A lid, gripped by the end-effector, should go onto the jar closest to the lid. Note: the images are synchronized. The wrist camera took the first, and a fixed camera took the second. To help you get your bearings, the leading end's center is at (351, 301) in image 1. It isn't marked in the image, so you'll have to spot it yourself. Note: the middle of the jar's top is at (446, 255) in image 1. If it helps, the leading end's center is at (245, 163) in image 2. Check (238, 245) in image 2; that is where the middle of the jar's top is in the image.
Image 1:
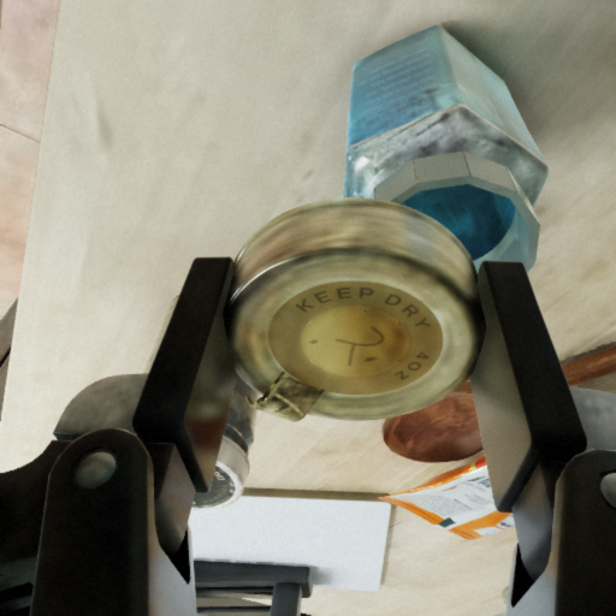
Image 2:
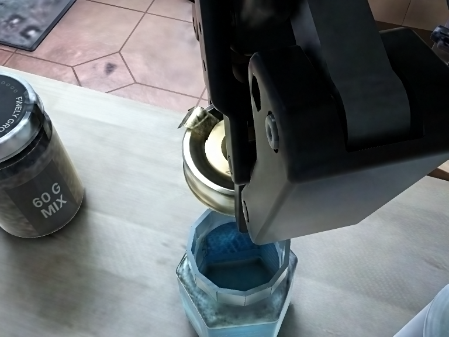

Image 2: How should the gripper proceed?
Shift the lid 24 mm towards the camera. Then guide it straight on.
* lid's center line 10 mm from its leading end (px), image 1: (350, 338)
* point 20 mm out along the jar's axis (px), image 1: (457, 314)
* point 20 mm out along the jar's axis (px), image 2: (239, 221)
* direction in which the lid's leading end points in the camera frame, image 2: [0.02, 0.56, 0.83]
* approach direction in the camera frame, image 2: [0.00, 0.57, 0.82]
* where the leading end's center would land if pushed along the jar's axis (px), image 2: (243, 195)
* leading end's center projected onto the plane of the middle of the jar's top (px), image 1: (352, 230)
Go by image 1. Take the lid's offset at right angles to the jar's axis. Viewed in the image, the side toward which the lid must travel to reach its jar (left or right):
Right
